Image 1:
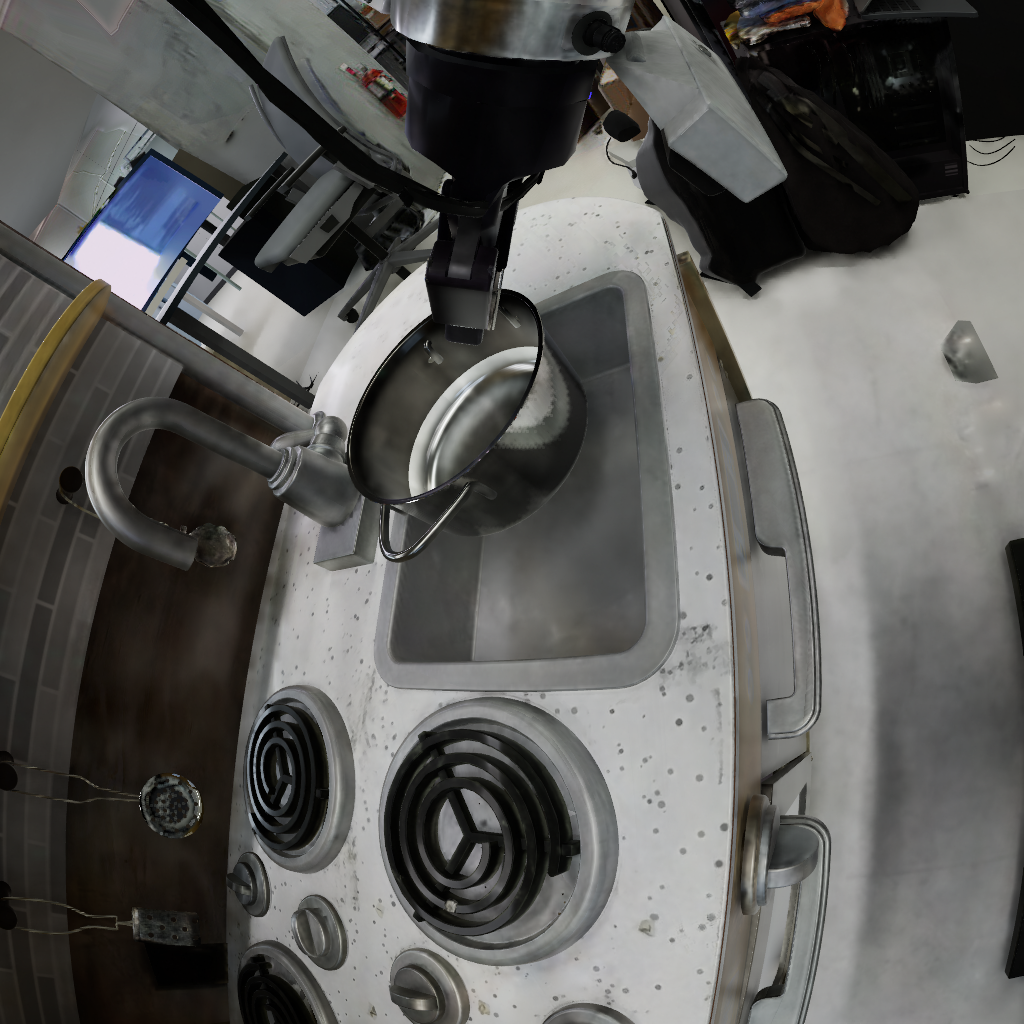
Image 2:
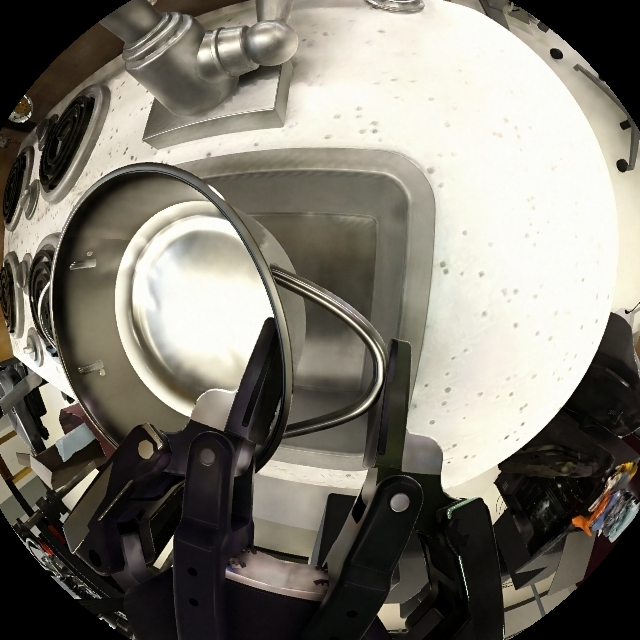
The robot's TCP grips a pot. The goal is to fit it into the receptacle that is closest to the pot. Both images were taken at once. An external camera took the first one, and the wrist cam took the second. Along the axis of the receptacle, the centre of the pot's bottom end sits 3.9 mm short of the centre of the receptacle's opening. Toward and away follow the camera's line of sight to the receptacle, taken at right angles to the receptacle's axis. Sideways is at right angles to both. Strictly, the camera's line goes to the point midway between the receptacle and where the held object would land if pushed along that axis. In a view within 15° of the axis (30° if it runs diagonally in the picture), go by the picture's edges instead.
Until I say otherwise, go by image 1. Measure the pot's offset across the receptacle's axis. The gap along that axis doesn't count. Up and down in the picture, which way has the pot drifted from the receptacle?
Up

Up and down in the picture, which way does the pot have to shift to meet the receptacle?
Down

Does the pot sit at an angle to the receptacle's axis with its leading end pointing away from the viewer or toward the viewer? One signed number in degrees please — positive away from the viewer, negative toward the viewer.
+1

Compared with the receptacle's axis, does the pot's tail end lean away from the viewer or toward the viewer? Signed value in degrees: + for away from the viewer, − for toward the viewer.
-1

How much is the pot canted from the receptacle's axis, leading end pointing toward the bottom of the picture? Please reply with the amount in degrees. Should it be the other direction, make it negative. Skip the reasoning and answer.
+1

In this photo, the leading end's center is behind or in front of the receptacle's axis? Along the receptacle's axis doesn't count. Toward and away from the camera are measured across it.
behind

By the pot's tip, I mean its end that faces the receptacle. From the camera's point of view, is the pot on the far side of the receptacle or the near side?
The far side
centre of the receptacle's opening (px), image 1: (507, 461)
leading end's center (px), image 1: (502, 445)
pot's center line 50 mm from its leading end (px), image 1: (446, 398)
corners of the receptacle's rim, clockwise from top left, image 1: (434, 363), (621, 279), (645, 652), (386, 663)
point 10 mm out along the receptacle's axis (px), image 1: (497, 453)
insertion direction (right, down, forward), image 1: [0.58, 0.38, 0.72]
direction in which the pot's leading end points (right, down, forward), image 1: [0.56, 0.39, 0.73]
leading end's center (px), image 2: (203, 314)
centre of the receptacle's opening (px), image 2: (194, 314)
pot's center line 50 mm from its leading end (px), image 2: (139, 342)
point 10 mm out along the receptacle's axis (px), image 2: (184, 318)
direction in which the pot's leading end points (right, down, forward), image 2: [0.12, -0.23, 0.97]
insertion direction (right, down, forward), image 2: [0.13, -0.20, 0.97]
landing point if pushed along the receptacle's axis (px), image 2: (206, 313)
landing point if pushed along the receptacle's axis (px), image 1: (506, 448)

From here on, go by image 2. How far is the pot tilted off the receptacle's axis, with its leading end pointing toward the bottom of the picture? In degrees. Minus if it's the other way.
-2

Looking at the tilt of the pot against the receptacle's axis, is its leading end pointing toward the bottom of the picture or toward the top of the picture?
up
